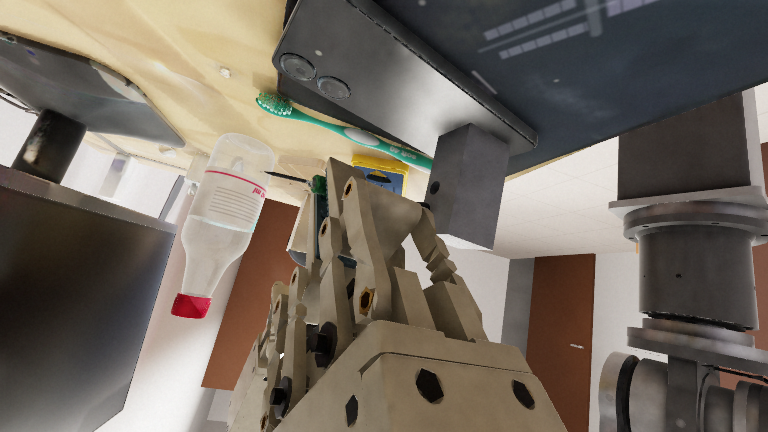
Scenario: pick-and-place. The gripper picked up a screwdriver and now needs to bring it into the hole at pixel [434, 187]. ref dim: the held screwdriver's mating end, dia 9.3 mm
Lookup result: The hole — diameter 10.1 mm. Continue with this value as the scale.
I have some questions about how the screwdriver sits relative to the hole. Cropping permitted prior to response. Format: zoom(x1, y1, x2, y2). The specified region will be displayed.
zoom(390, 150, 490, 250)
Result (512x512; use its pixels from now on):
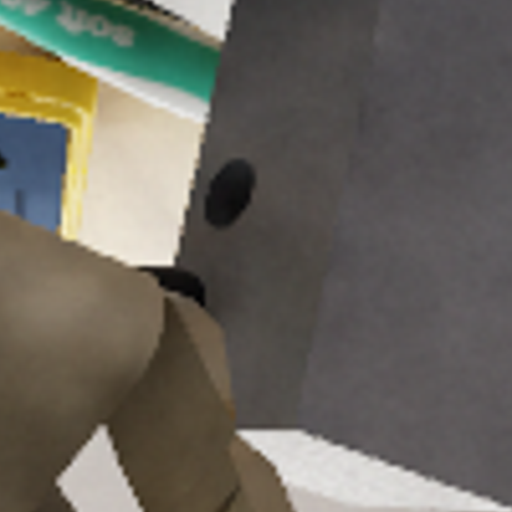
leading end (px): (183,304)
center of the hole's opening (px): (229,193)
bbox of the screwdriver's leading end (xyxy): [157, 270, 209, 338]
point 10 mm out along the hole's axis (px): (171,167)
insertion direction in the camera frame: [0.84, 0.30, 0.45]
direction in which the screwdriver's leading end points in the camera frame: [0.76, 0.14, 0.63]
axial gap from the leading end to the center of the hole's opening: 2.4 mm
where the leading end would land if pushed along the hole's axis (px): (197,310)

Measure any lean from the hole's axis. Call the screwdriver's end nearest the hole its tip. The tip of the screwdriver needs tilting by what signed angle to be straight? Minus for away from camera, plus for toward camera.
+13°

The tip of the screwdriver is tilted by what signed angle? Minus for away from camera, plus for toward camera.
-13°

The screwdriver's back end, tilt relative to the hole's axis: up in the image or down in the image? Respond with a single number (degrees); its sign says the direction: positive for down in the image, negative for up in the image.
5
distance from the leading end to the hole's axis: 16.5 mm
